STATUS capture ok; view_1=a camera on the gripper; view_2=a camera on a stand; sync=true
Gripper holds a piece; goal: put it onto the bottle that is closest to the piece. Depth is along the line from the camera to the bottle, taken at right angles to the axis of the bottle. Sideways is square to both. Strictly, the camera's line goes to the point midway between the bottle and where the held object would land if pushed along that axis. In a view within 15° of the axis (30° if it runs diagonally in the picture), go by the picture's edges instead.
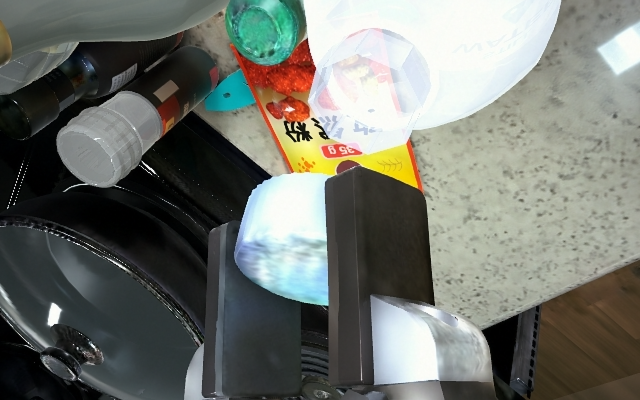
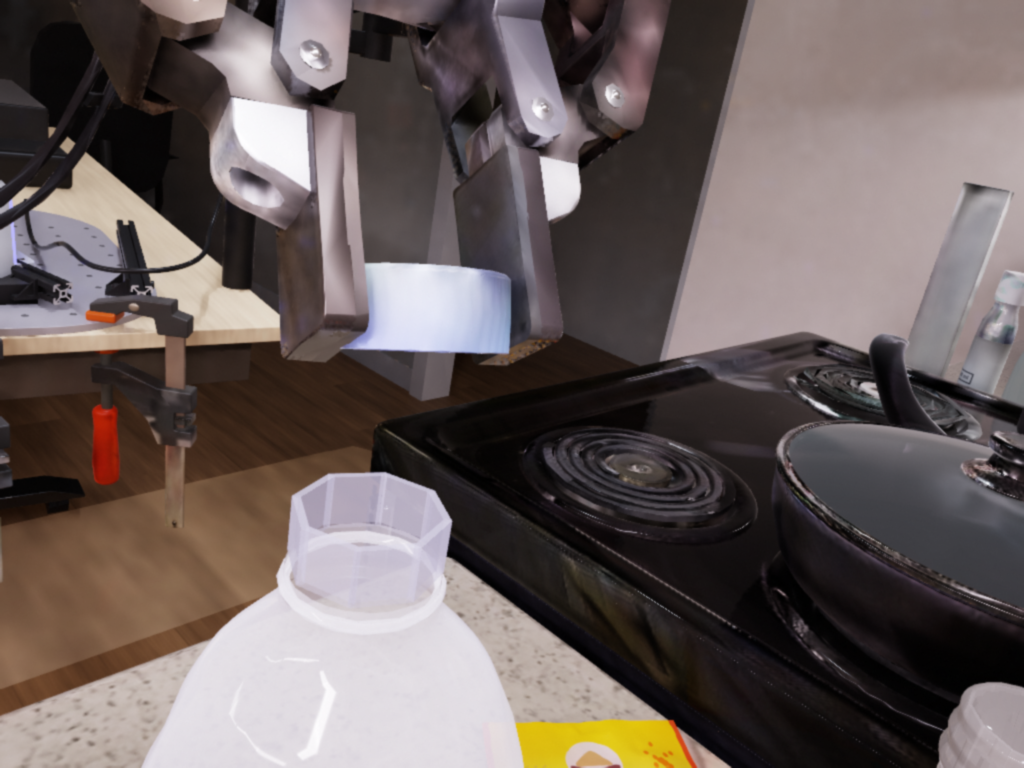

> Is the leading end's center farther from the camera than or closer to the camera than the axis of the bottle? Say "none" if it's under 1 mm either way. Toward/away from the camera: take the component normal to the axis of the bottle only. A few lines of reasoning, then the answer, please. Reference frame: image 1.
Image 1: leading end at [322, 216], bottle at [362, 104]
Image 2: leading end at [416, 351], bottle at [372, 508]
Let g be the gap along the axis, d the offset away from image 1's camera, and s the offset to the right in image 1
s ≈ 5.1 mm
In image 1 it looks 24.9 mm out along the axis: 0.56 g + 0.83 d - 0.03 s = 24.9
In image 2 it looks 28.4 mm out along the axis: 0.87 g + 0.39 d + 0.31 s = 28.4
Solving: g = 24.8 mm, d = 13.5 mm
Answer: Farther
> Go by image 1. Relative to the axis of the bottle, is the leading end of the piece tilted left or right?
Left
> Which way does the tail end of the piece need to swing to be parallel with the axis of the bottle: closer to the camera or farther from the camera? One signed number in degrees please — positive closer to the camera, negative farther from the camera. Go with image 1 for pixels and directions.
12
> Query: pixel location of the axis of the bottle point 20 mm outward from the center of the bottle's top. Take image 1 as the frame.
[333, 150]
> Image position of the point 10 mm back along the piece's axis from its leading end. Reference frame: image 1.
[314, 257]
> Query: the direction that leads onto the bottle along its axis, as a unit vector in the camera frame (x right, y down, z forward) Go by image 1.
[0.35, -0.60, 0.72]
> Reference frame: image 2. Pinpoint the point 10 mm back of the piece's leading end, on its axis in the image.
[418, 295]
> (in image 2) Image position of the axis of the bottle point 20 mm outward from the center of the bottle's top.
[385, 402]
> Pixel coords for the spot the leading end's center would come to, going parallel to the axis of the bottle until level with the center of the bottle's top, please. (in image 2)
[399, 473]
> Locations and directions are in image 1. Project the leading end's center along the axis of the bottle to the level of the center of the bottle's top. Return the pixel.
[357, 154]
